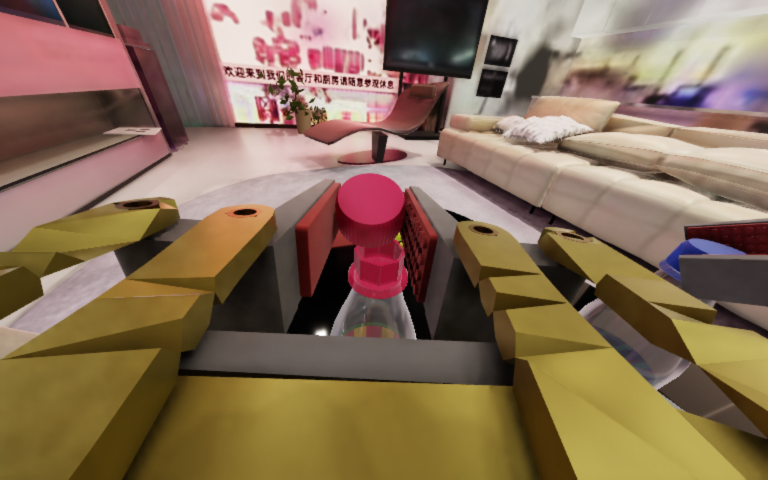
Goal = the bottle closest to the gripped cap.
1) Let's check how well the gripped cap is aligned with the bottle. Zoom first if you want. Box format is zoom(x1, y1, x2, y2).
zoom(290, 140, 430, 280)
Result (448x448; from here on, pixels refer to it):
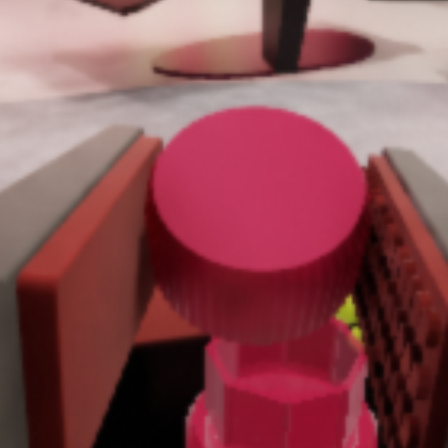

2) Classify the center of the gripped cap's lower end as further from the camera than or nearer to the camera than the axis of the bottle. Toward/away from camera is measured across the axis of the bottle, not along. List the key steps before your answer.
Bottom at [256, 254], bottle at [287, 350]
Gap along the axis ≈ 13.6 mm
Pushed straight on, it lands at [253, 329]
Its miss has a component of 18.4 px further from the camera
Scale that way ≈ 3.77 px/mm
Offset = 18.4 / 3.77 = 4.9 mm
Final answer: further

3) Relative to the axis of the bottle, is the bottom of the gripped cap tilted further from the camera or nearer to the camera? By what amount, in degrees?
26° further

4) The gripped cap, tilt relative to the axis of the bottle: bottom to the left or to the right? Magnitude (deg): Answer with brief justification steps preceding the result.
Bottom at [256, 254]
10 mm back along its center line: [258, 211]
If it were straight, that would be at [258, 191]
The difference has a component of 1.4 px to the right
At about 7.29 px/mm, that's 1.4 / 7.29 = 0.2 mm
Its upper end leans asin(0.2 / 10) = 1° that way, so its bottom points to the left
Final answer: 1° left

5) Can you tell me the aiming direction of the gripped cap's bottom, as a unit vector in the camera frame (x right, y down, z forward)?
[-0.08, 0.50, 0.86]

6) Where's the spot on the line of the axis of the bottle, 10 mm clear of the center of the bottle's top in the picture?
[291, 294]

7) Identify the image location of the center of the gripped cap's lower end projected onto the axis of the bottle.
[293, 273]
